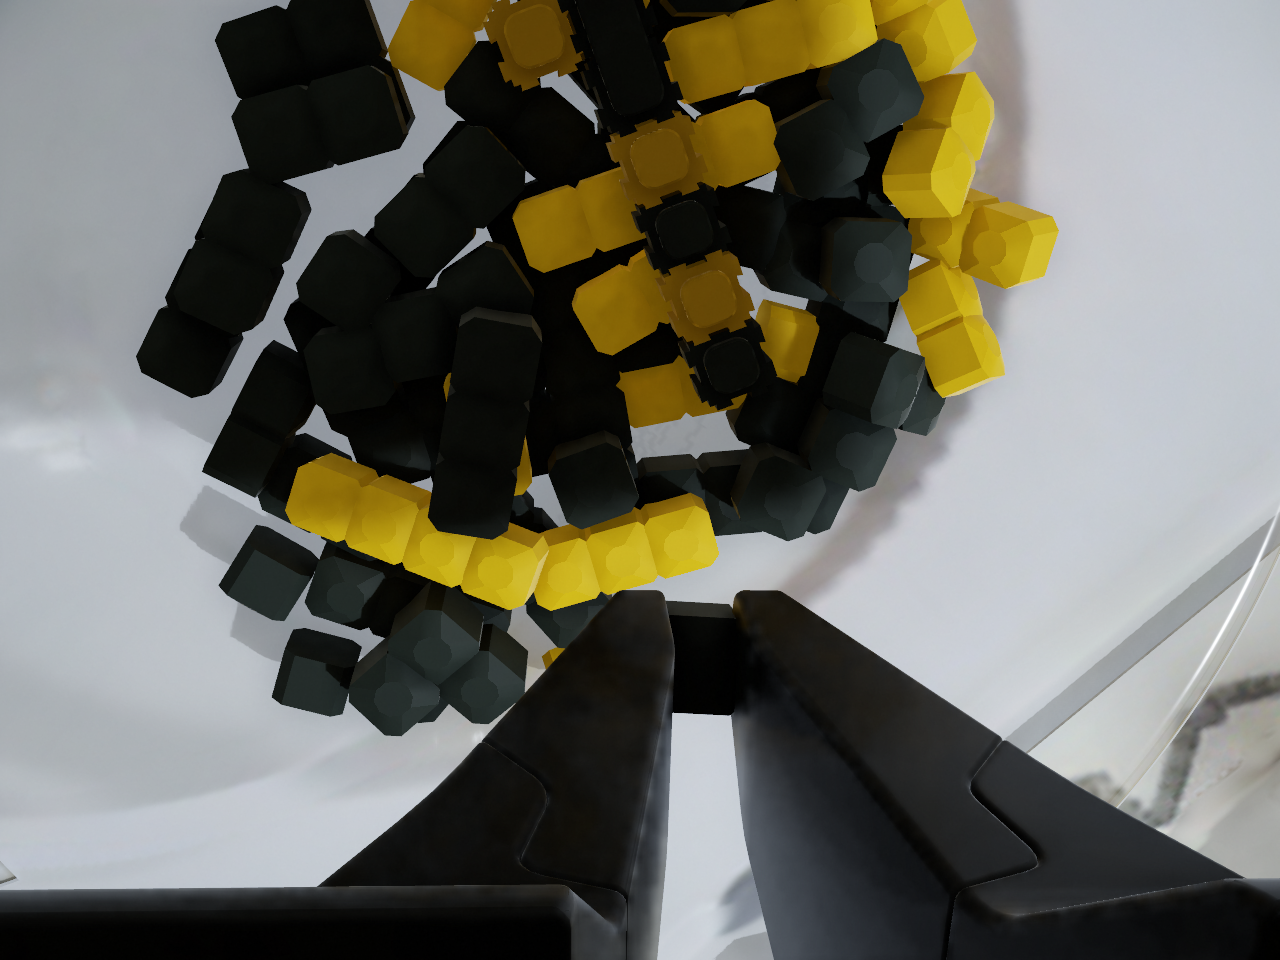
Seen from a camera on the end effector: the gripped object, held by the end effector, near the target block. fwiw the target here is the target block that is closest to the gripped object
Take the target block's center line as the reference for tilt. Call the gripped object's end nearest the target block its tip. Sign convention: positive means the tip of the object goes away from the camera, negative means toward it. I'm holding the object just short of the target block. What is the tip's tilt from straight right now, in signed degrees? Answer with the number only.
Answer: 11
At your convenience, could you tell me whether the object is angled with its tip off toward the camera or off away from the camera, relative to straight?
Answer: Away
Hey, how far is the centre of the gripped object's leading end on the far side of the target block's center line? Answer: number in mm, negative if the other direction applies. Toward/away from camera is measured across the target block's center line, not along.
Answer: -1
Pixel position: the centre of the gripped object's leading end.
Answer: (693, 648)
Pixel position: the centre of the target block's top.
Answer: (624, 561)
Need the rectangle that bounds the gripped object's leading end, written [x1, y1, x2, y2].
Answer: [643, 599, 743, 696]
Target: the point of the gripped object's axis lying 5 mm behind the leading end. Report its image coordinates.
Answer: (698, 661)
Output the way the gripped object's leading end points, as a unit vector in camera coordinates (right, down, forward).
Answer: [-0.05, -0.10, 0.99]
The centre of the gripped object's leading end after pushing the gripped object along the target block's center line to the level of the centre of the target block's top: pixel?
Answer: (661, 546)
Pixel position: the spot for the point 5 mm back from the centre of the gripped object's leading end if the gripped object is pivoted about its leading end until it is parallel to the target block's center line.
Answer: (700, 671)
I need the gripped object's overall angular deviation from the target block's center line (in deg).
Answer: 11
